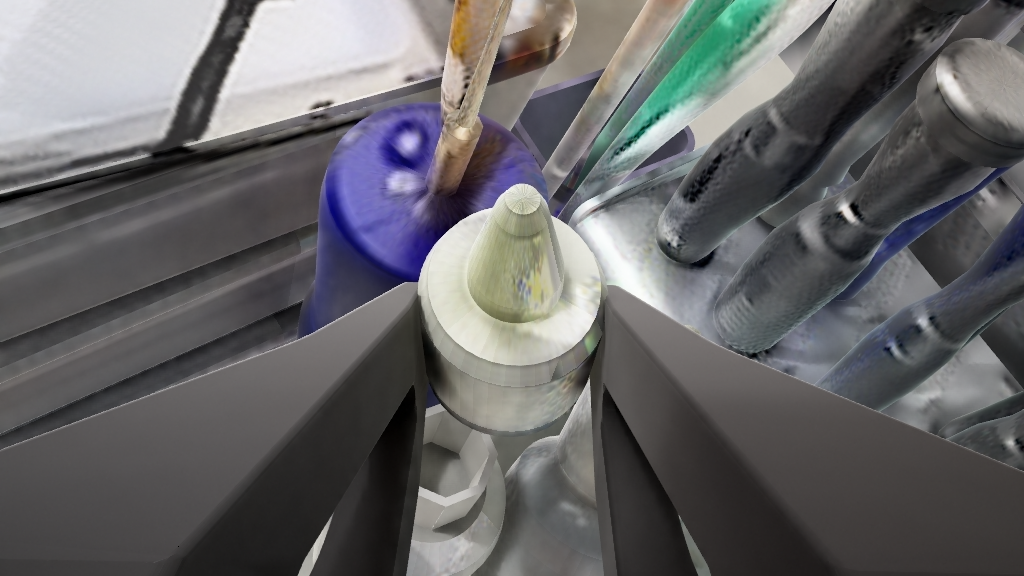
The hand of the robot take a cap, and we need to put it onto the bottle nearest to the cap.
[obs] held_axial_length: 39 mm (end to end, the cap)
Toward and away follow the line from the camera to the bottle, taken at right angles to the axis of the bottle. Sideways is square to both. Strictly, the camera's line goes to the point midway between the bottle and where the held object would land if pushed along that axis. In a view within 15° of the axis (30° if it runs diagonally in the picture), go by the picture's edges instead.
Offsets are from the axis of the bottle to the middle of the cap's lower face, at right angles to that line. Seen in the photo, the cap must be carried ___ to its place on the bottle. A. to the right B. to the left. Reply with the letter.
B
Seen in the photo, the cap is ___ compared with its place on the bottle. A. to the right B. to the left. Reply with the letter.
A
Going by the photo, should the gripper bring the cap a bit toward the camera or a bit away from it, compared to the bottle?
A bit toward the camera, 3.3 mm.
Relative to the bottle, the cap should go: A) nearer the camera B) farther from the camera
A
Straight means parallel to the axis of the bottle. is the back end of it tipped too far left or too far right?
left
